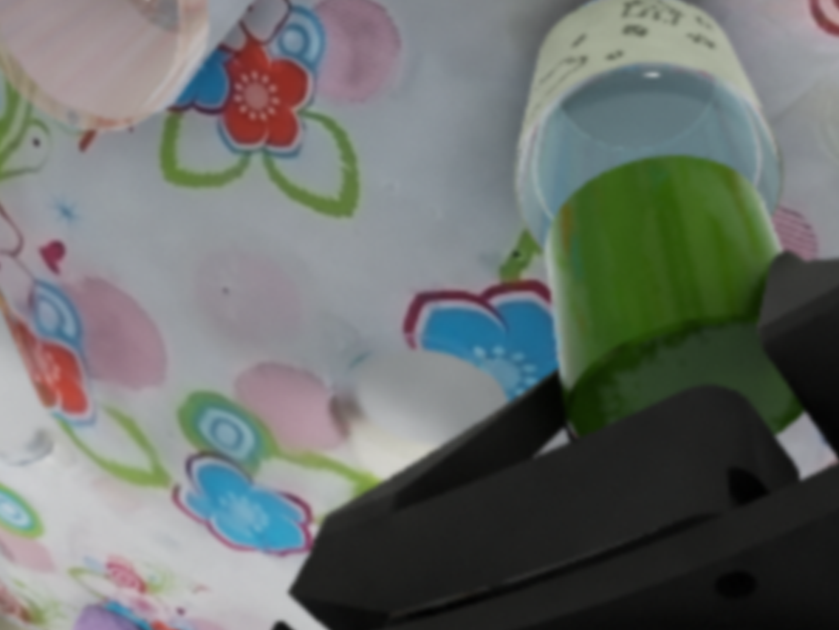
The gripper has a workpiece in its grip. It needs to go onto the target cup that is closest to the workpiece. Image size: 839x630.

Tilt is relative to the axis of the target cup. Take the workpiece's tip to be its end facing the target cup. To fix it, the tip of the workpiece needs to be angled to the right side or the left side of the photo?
It needs to be angled to the right side.
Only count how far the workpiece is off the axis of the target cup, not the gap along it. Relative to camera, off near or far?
Far
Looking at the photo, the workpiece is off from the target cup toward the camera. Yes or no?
No
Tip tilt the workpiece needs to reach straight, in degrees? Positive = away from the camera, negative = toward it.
+10°
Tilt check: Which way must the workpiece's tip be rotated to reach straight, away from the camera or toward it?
The tip must be rotated 10° away from the camera.
